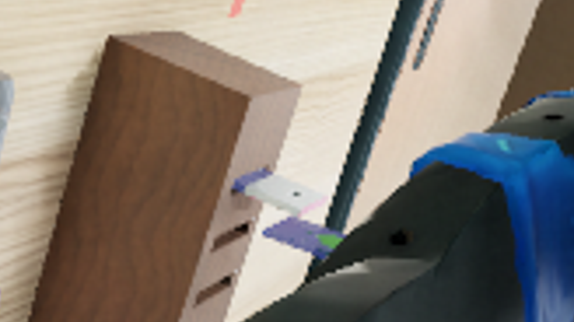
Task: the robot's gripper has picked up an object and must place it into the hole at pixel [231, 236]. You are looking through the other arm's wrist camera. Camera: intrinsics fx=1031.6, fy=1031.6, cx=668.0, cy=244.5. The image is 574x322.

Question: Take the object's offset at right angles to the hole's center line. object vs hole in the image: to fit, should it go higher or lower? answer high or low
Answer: low
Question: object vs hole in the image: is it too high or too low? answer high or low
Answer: high
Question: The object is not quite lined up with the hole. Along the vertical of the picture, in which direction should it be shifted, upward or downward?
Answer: Downward
